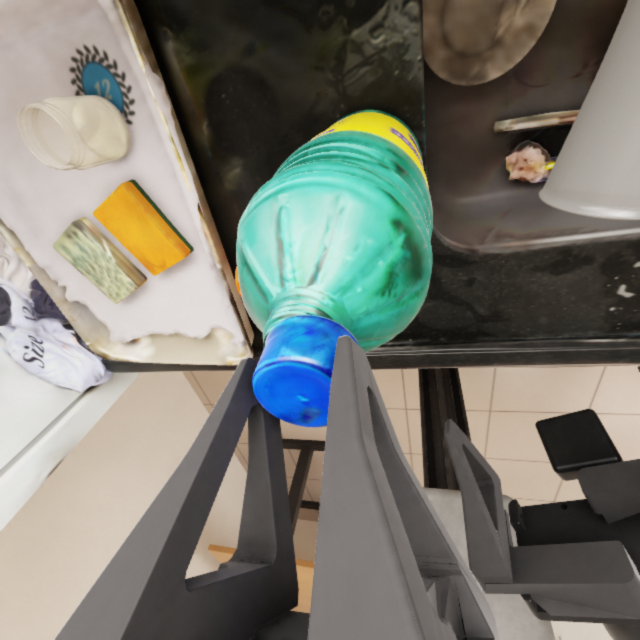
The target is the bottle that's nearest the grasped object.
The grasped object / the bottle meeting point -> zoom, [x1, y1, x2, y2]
[230, 270, 410, 450]
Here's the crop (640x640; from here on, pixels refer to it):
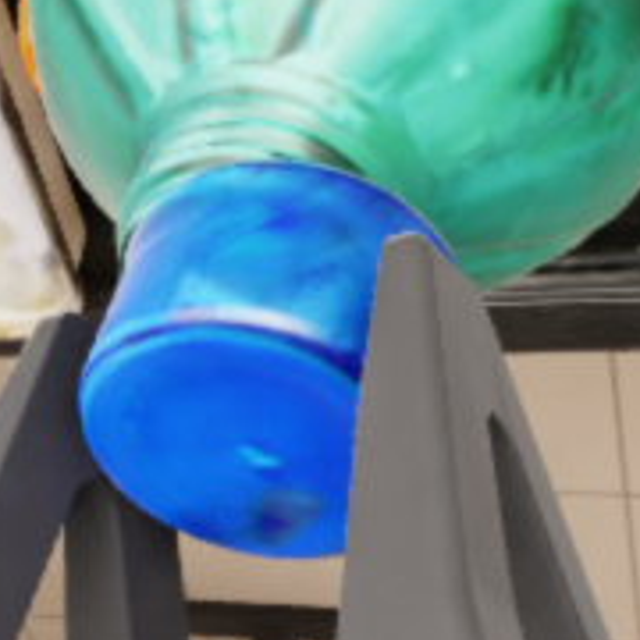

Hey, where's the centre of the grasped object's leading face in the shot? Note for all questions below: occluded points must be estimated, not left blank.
(298, 295)

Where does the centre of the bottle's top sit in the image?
(239, 297)

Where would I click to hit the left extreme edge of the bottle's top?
(114, 253)

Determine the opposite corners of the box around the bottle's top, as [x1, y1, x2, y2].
[113, 192, 368, 389]

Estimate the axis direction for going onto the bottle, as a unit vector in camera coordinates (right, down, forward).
[0.20, -0.59, 0.78]

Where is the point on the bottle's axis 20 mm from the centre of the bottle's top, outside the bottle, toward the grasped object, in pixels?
(182, 446)

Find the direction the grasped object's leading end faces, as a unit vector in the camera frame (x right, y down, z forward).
[0.19, -0.59, 0.78]

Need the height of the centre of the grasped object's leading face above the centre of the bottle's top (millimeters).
1.7 mm

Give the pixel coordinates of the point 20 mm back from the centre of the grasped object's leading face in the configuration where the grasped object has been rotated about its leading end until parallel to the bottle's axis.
(248, 450)

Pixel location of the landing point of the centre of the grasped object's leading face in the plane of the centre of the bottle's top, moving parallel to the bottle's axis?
(302, 284)

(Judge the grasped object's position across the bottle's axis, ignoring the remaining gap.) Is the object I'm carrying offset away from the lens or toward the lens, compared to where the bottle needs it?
It's offset toward the lens.

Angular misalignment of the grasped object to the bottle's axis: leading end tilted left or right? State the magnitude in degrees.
left, 1°

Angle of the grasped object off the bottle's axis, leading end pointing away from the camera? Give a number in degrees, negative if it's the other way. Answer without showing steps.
0
